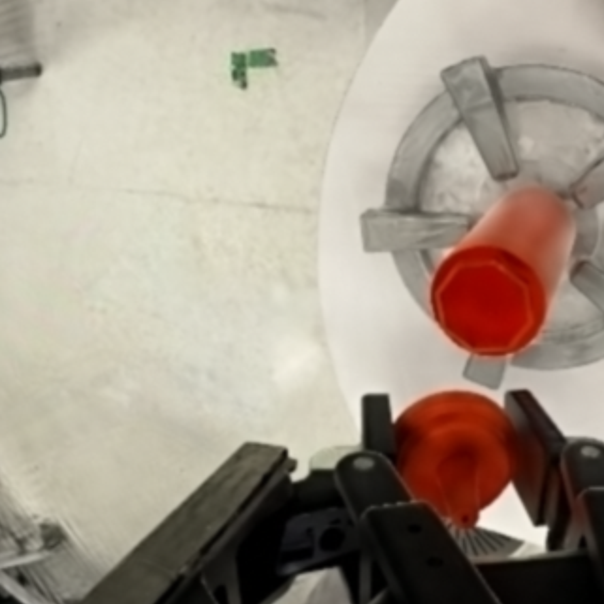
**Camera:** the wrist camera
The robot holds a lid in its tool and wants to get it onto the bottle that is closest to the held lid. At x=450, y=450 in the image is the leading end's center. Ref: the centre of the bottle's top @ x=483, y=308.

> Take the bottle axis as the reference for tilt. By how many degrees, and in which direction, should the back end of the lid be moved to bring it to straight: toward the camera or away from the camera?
17°, away from the camera

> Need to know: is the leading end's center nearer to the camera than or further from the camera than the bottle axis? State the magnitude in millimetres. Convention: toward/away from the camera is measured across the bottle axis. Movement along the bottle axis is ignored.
26.0 mm further

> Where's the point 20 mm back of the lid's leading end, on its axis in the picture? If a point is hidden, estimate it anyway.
x=463, y=490

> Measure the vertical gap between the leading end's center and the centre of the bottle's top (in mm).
30.3

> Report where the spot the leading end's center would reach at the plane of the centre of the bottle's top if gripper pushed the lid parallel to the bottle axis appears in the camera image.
x=479, y=394
